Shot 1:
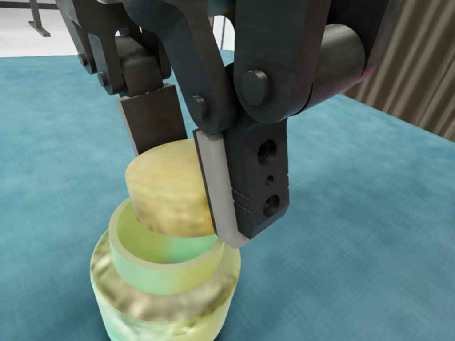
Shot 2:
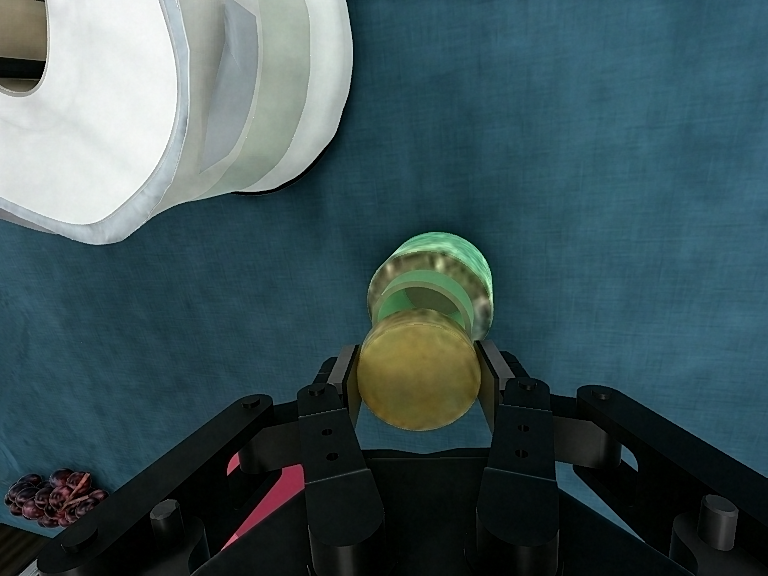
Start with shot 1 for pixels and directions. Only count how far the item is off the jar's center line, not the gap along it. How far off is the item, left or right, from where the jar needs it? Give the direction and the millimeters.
9.7 mm right
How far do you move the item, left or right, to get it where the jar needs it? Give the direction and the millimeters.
9.7 mm left
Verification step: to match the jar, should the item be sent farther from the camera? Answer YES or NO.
NO
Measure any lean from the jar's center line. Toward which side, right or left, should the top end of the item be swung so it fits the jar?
right
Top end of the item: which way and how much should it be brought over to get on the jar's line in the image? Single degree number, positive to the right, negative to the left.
10°
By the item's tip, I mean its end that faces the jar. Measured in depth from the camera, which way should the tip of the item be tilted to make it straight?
Away from the camera
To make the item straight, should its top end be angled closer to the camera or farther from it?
It should be angled closer to the camera.
